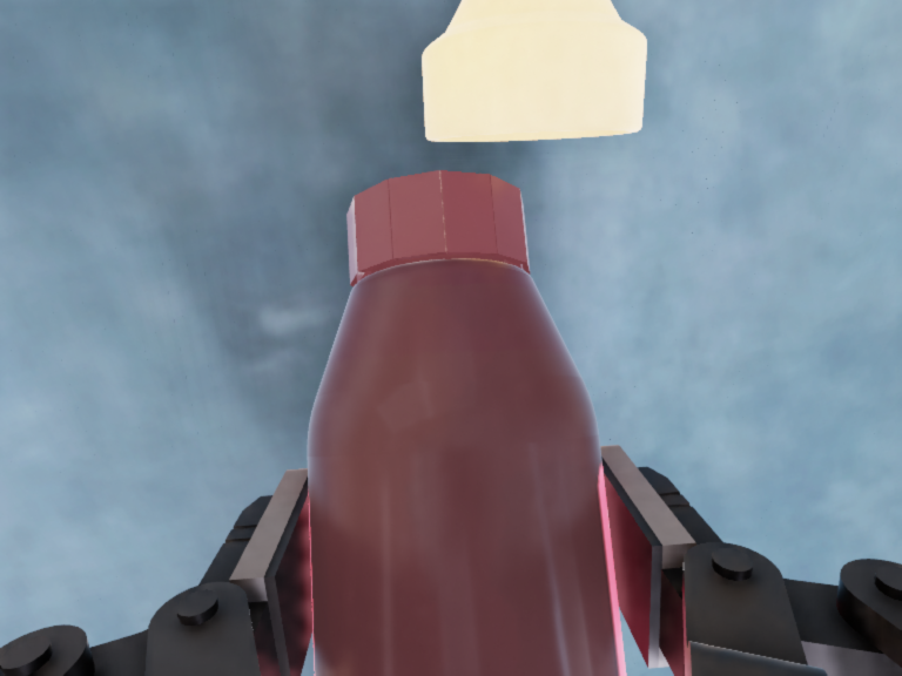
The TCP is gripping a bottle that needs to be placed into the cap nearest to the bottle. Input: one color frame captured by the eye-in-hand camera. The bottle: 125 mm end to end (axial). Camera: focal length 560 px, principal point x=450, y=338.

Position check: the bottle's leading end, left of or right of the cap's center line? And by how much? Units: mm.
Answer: left, 20 mm
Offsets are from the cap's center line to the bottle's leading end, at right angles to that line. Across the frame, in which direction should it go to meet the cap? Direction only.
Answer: right
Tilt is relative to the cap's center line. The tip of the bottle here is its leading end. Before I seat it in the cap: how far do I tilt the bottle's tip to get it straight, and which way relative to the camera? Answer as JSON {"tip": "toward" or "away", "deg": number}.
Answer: {"tip": "toward", "deg": 26.2}
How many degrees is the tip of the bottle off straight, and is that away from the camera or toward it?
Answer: 26.2°, away from the camera
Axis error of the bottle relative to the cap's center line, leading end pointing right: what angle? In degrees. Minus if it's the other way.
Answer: -3.7
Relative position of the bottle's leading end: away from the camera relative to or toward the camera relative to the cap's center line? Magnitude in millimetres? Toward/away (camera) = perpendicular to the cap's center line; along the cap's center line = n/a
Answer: Hard to tell from this view: somewhere between 8 mm toward and 3 mm away. A closer look or another angle would help.
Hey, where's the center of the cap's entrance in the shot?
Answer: x=530, y=136
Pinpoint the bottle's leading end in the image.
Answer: x=436, y=210
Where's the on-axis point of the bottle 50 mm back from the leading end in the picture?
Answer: x=453, y=451
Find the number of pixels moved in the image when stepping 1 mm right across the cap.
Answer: 4.9
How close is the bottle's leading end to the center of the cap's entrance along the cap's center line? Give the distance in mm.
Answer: 14 mm
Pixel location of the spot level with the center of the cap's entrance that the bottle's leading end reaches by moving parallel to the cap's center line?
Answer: x=433, y=140
